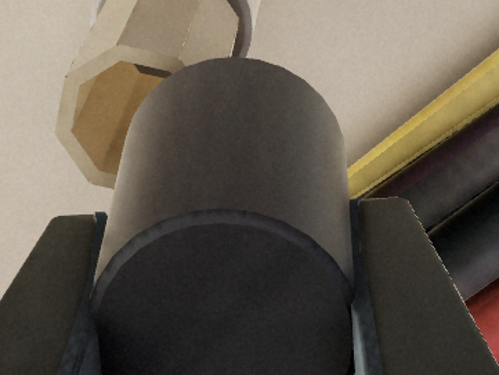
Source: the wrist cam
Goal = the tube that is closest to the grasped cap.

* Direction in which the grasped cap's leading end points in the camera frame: [0.04, -0.28, 0.96]
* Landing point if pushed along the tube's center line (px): (239, 135)
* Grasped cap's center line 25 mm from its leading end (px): (225, 309)
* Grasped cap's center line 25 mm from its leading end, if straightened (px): (204, 301)
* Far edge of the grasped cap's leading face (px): (205, 253)
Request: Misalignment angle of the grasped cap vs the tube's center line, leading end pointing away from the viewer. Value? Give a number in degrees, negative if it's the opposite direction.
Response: 0
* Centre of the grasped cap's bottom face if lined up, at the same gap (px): (125, 143)
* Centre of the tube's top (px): (133, 121)
